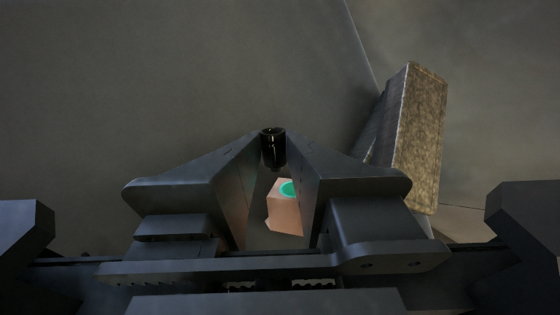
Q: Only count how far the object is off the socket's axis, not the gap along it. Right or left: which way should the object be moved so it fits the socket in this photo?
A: right
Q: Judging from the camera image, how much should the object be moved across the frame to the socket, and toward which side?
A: 12.4 mm toward the right
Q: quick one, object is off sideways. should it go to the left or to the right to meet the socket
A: to the right
